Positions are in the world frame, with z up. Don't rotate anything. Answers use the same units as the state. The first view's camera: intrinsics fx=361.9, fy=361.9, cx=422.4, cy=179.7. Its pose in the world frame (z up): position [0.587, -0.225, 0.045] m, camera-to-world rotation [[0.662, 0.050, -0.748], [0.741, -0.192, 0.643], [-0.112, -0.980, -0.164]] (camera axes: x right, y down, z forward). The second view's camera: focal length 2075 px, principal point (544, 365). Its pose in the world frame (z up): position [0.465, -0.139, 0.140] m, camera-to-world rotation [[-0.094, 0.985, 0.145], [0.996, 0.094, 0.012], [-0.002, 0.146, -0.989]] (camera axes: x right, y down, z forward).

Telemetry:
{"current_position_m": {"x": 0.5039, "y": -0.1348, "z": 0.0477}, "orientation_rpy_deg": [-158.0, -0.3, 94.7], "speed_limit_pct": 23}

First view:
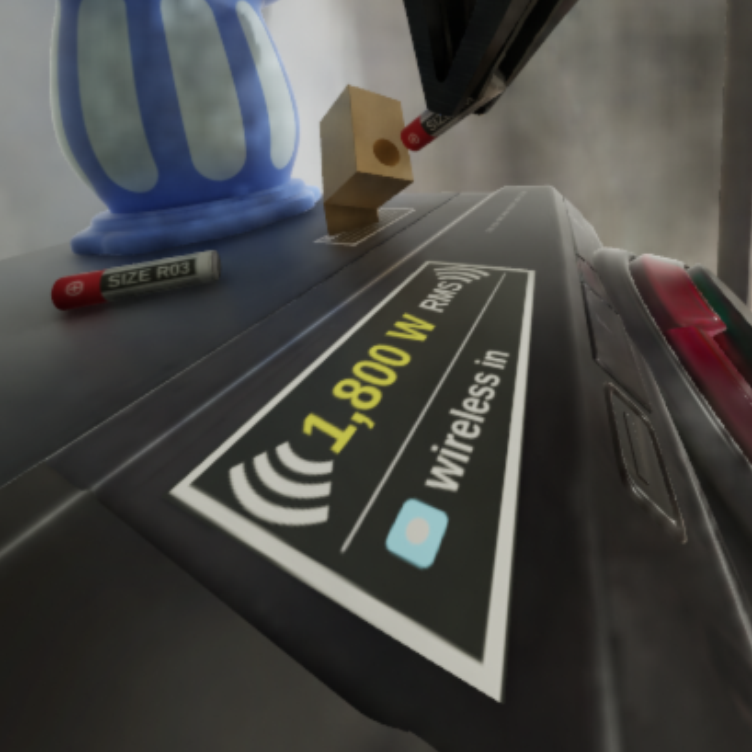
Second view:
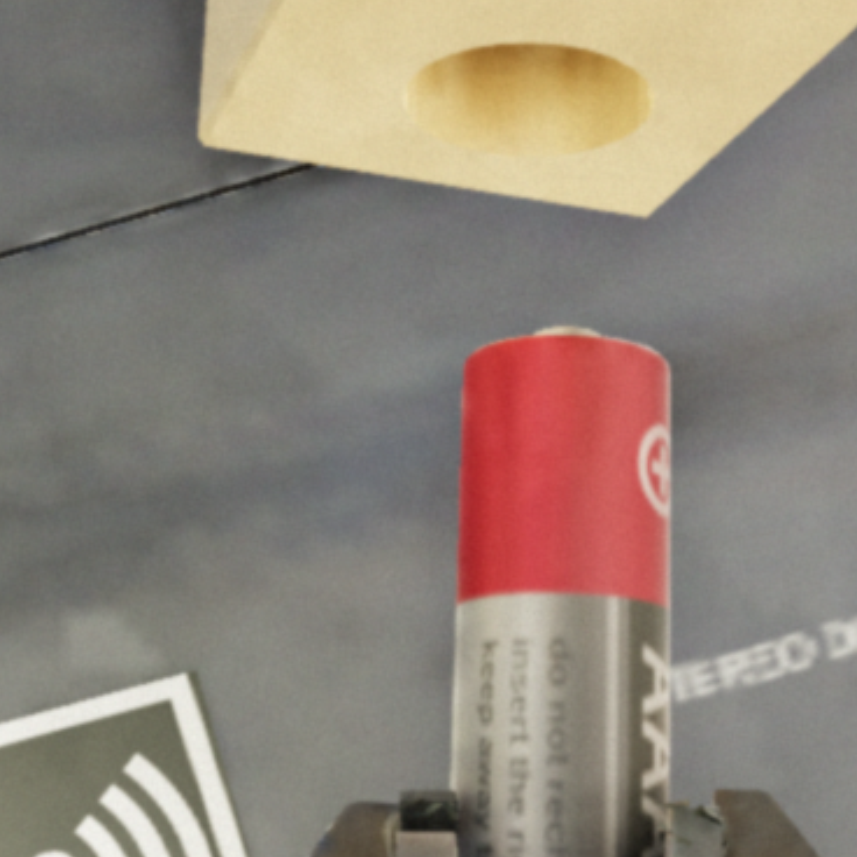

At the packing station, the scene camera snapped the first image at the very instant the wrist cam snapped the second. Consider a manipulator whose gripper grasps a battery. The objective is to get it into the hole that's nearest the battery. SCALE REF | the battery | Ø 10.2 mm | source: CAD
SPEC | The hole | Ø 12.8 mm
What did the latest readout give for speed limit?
23%
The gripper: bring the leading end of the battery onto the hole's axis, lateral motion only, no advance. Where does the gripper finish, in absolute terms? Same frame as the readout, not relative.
{"x": 0.5031, "y": -0.1369, "z": 0.0495}
